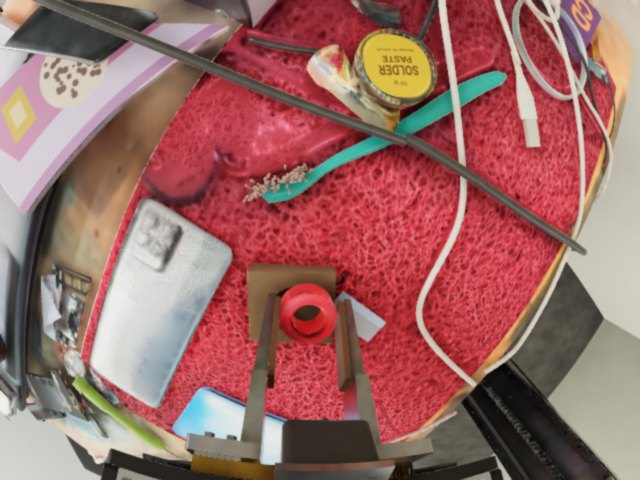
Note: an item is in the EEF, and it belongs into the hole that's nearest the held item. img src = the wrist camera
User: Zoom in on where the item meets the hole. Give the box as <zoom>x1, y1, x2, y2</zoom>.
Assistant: <zoom>240, 260, 350, 370</zoom>
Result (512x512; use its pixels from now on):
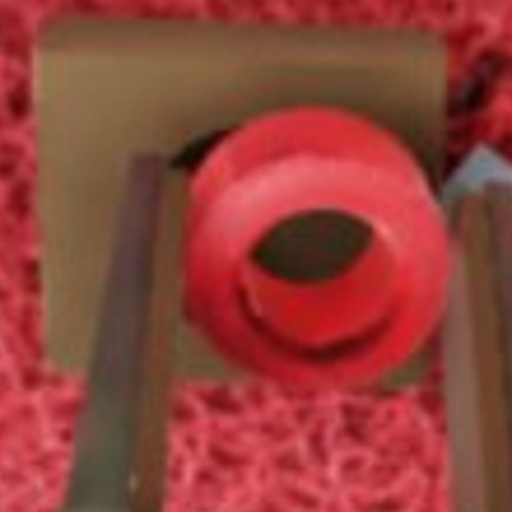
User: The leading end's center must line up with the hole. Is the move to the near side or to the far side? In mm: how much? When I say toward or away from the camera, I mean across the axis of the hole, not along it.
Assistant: 4.7 mm to the far side
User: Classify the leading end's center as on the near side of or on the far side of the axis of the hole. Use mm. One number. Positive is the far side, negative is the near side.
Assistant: -4.7
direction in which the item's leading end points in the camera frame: [-0.14, -0.20, 0.97]
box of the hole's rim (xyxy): [138, 125, 384, 344]
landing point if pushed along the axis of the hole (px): (306, 206)
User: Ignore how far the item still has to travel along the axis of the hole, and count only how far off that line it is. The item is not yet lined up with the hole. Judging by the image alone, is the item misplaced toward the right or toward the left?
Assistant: Toward the right
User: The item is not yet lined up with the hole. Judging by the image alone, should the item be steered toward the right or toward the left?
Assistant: Toward the left
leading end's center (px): (307, 223)
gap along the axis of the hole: 5.1 mm
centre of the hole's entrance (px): (261, 239)
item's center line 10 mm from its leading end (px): (315, 259)
